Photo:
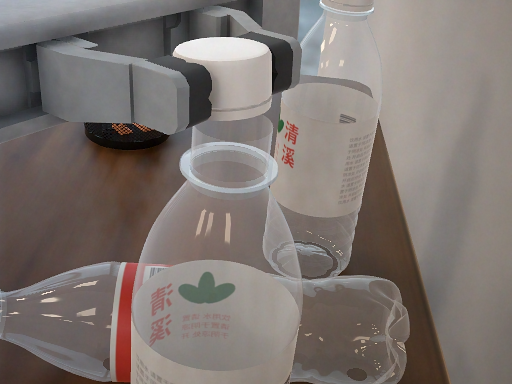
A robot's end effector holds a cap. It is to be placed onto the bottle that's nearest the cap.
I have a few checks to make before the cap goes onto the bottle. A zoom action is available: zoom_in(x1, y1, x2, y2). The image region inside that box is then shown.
zoom_in(180, 30, 380, 230)
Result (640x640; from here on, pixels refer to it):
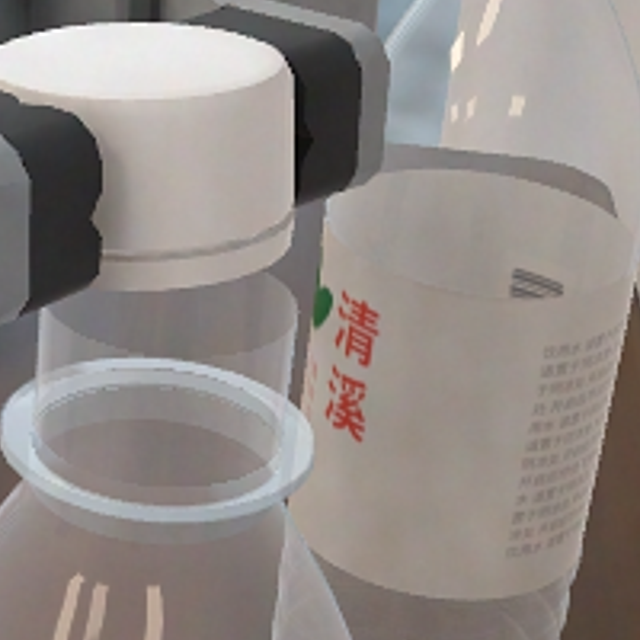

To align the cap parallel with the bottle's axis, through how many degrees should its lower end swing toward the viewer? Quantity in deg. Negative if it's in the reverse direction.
-5

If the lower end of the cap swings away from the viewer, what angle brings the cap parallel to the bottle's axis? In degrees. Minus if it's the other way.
5

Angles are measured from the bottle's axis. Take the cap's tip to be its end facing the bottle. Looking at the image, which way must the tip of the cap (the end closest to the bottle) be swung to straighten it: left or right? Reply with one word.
left

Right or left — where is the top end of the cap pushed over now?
It is pushed over to the left.

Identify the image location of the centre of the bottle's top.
(157, 424)

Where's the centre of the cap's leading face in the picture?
(137, 238)

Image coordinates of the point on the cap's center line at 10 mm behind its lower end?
(135, 140)

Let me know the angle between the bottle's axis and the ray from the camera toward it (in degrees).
62

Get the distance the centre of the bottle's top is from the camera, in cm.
23.5 cm

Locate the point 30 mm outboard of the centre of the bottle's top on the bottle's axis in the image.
(182, 154)

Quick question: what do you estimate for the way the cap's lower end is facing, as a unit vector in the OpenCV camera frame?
[-0.01, 0.90, 0.43]

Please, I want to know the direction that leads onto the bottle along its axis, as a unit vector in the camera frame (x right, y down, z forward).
[-0.10, 0.86, 0.51]

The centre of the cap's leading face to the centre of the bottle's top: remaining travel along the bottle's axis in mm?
20.5 mm

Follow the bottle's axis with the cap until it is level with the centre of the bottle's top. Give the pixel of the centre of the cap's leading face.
(122, 418)
